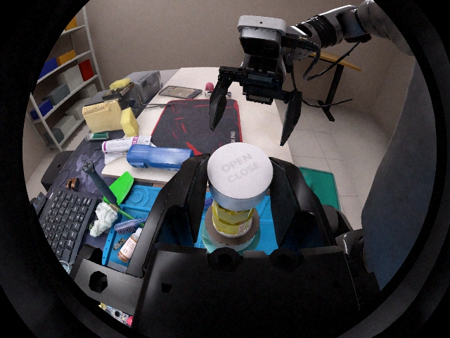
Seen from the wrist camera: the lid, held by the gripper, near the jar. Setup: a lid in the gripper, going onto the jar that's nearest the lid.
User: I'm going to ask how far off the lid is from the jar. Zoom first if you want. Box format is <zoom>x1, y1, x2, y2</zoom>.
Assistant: <zoom>160, 130, 270, 240</zoom>
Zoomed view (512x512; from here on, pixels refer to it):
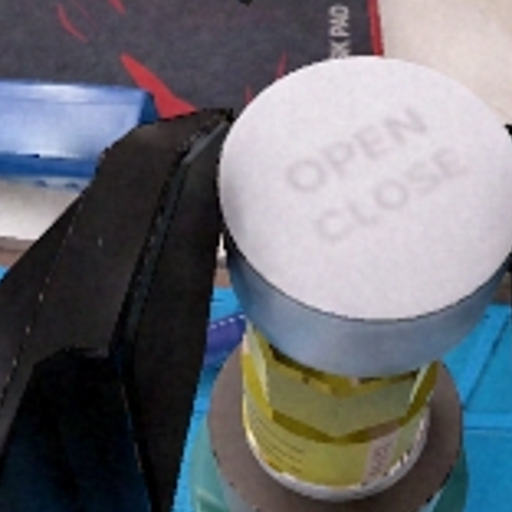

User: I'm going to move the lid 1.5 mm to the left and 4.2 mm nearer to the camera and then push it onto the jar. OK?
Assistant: No. That move goes the wrong way. Tilt the lid's top 9° further from the camera, pivoting on its bottom. Shift the lid 1.5 mm to the left and 4.2 mm further from the camera. Then push it straight on.
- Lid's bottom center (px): (363, 247)
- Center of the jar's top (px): (345, 308)
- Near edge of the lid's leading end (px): (348, 377)
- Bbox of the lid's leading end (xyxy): [226, 135, 497, 378]
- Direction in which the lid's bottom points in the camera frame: [0.00, 0.53, 0.85]
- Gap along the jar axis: 21.7 mm
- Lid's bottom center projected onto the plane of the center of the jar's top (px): (352, 333)
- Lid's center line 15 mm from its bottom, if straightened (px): (373, 168)
